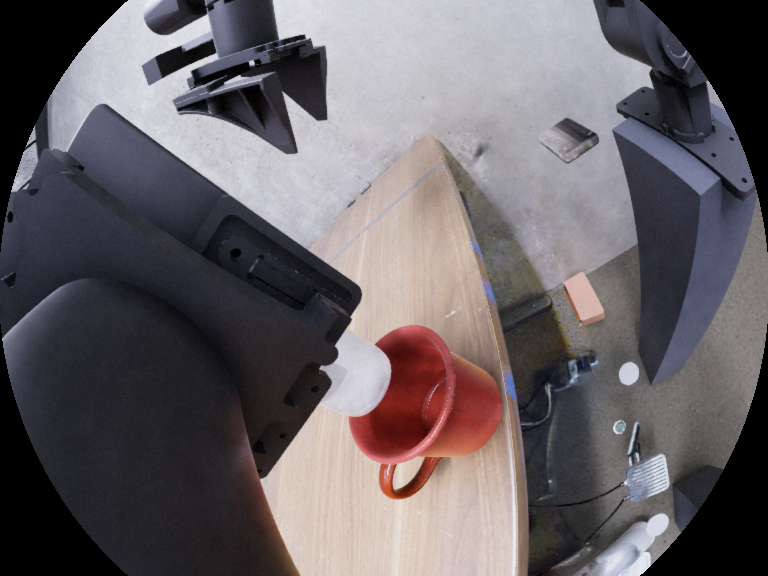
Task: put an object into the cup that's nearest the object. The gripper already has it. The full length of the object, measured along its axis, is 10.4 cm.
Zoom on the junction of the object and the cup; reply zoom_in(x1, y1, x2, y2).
zoom_in(260, 260, 500, 500)
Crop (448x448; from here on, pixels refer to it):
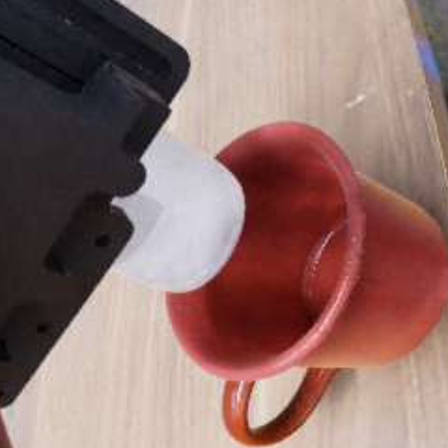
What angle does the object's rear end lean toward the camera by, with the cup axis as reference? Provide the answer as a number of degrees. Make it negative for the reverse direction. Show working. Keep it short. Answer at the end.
If it were straight, the object would be seen about 53° from end-on
It's seen about 59° from end-on
Its rear end leans 59 - 53 = 6° away from the camera, so its leading end points toward the camera
=> -6
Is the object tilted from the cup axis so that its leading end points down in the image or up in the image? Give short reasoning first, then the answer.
Leading end at (207, 235)
30 mm back along its center line: (136, 199)
If it were straight, that would be at (136, 210)
The difference has a component of 10.4 px up in the image
At about 3.04 px/mm, that's 10.4 / 3.04 = 3.4 mm
Its rear end leans asin(3.4 / 30) = 7° that way, so its leading end points down in the image
=> Down
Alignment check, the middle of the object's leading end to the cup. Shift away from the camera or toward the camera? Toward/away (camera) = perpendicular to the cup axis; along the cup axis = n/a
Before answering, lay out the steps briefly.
Leading end at (207, 235), cup at (243, 244)
Gap along the axis ≈ 7.0 mm
Pushed straight in, it lands at (222, 240)
Its miss has a component of 21.3 px away from the camera
Scale that way ≈ 1.82 px/mm
Offset = 21.3 / 1.82 = 11.7 mm
=> Toward
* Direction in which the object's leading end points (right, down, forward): [0.75, 0.55, 0.37]
